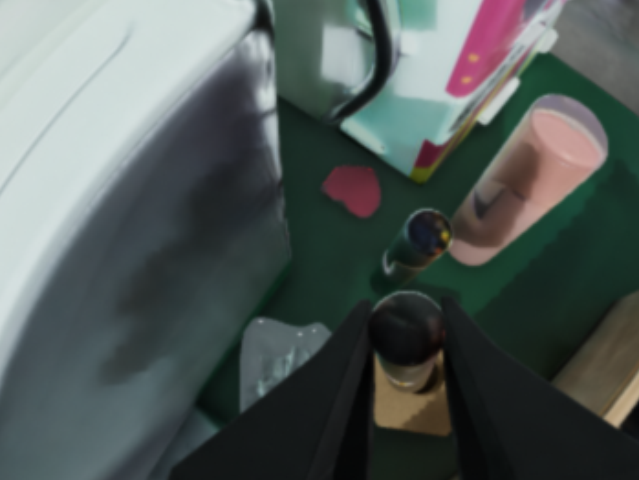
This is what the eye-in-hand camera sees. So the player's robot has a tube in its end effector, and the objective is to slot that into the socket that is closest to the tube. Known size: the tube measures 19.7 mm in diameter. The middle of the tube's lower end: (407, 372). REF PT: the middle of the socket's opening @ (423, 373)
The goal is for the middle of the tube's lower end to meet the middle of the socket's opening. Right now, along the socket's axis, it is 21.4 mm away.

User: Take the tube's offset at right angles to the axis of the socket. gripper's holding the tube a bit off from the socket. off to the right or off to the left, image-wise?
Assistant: to the left

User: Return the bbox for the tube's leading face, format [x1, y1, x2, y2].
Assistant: [386, 352, 428, 393]

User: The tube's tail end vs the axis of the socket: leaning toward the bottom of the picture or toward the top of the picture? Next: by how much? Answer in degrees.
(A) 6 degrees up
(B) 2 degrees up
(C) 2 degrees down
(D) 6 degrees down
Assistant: A

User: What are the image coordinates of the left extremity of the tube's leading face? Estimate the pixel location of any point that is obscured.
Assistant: (386, 372)

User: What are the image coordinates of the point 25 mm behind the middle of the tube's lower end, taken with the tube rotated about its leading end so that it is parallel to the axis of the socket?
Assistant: (416, 372)

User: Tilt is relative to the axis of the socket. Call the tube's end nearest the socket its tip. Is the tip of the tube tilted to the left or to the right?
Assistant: The tip is tilted to the right.

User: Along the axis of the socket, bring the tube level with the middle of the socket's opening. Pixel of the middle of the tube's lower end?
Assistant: (401, 373)
